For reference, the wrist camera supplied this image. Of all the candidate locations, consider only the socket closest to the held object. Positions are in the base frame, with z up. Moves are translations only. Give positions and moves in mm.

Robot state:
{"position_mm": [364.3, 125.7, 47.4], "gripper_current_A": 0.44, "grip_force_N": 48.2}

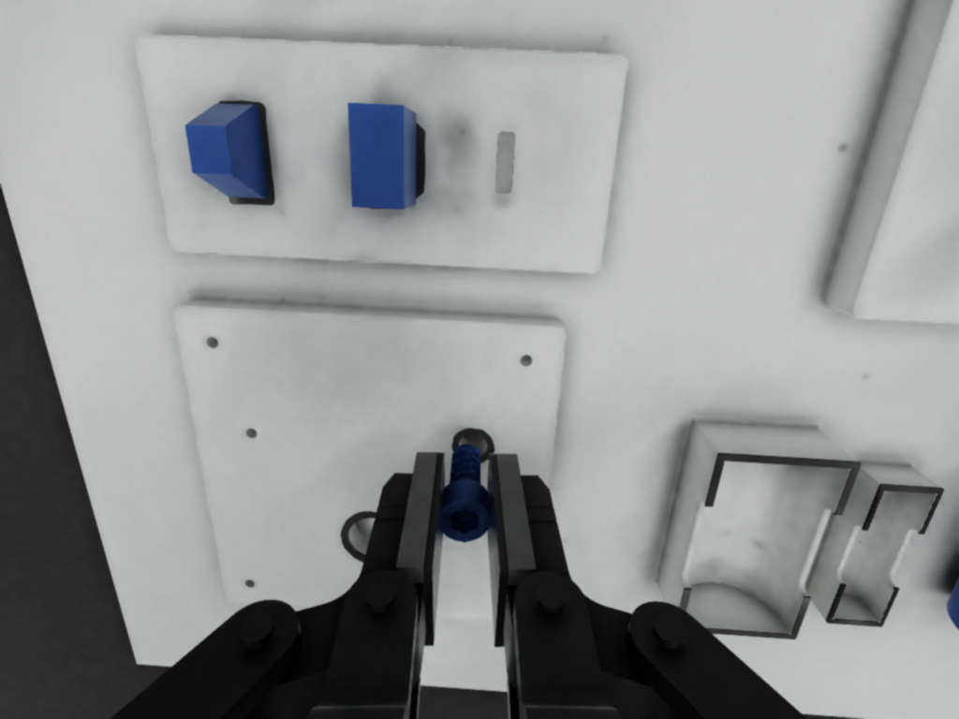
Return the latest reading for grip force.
48.2 N
